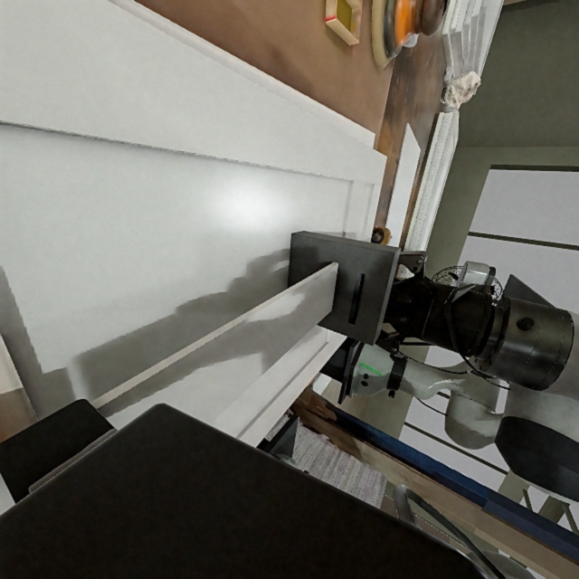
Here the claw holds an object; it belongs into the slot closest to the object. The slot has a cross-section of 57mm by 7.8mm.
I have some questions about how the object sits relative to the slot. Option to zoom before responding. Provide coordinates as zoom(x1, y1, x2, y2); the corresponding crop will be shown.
zoom(180, 250, 420, 490)
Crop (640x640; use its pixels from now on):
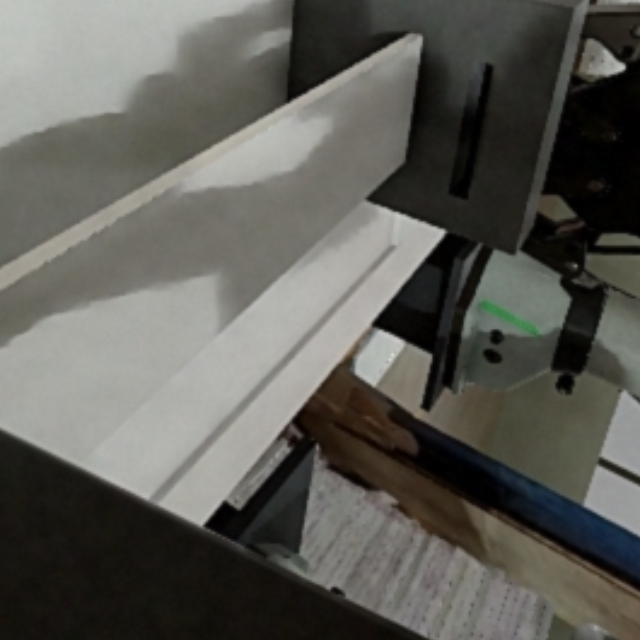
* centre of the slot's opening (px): (470,132)
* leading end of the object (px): (407,99)
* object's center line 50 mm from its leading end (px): (347,145)
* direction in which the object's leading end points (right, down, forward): [0.54, -0.32, 0.78]
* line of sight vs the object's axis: 30°
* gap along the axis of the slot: 3.3 mm
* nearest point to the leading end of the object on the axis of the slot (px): (467,135)
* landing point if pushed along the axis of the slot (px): (411,97)
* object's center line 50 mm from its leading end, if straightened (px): (346,141)
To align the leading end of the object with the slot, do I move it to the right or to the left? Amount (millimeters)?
right, 24.8 mm
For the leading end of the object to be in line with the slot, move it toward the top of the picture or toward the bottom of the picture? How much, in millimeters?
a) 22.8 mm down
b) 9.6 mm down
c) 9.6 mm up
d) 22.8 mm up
b
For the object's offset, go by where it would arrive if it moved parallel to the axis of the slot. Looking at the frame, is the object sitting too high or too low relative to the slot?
Too high
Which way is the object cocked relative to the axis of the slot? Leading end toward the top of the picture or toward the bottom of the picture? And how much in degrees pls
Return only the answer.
up, 2°
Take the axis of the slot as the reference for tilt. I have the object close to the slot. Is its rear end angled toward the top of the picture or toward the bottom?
Bottom
